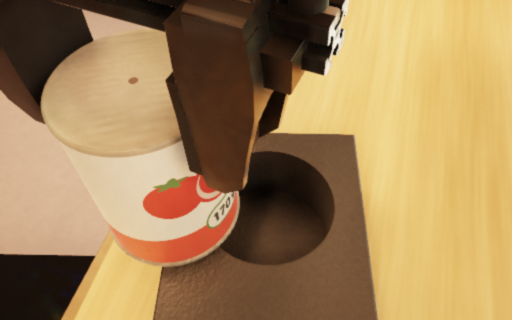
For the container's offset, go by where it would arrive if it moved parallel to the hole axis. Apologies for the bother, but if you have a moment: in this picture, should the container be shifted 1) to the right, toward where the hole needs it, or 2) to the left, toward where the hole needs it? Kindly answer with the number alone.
1
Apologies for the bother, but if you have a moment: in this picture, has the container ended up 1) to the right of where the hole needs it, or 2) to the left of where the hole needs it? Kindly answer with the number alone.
2
